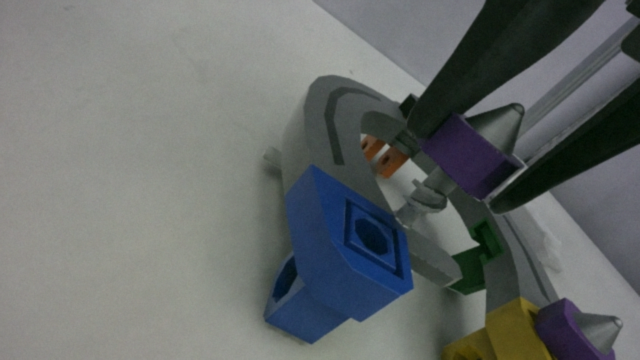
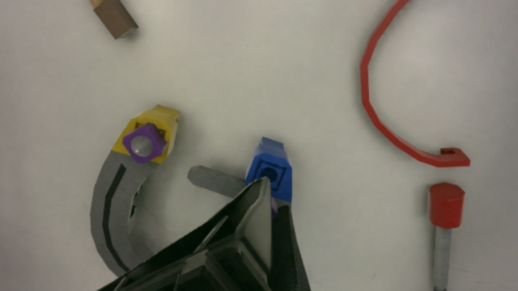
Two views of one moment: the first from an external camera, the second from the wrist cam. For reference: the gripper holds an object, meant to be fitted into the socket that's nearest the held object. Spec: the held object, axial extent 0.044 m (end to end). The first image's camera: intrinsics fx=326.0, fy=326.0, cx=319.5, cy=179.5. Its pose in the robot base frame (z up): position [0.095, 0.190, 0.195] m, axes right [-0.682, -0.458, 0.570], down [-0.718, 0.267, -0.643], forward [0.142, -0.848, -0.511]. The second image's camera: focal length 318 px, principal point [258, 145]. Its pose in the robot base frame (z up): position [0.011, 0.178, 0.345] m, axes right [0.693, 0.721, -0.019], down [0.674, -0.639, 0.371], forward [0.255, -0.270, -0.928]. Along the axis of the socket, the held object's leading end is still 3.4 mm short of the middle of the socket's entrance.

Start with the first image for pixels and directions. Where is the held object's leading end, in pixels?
[396, 225]

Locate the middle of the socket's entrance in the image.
[373, 234]

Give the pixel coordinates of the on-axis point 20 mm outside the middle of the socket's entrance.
[425, 190]

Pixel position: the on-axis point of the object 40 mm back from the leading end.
[506, 118]

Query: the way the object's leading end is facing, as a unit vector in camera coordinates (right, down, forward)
[-0.55, 0.70, 0.46]

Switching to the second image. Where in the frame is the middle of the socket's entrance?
[268, 176]

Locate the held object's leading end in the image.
[257, 182]

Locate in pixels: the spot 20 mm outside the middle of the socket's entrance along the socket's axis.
[268, 190]

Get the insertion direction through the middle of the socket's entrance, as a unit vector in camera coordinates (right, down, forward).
[0.02, -0.37, 0.93]

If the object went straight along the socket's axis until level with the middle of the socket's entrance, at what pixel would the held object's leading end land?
[257, 179]

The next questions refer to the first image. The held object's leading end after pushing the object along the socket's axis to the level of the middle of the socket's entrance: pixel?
[388, 231]

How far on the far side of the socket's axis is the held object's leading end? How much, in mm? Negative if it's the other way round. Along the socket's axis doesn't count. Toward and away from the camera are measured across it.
8

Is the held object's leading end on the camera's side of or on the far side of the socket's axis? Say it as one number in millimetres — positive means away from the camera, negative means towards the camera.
8

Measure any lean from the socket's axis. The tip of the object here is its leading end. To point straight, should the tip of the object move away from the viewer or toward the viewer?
away

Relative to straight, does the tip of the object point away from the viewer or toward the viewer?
toward

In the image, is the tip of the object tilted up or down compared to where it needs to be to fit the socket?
down

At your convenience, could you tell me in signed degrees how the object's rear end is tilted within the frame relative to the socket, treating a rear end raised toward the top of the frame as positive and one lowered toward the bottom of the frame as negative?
+4°
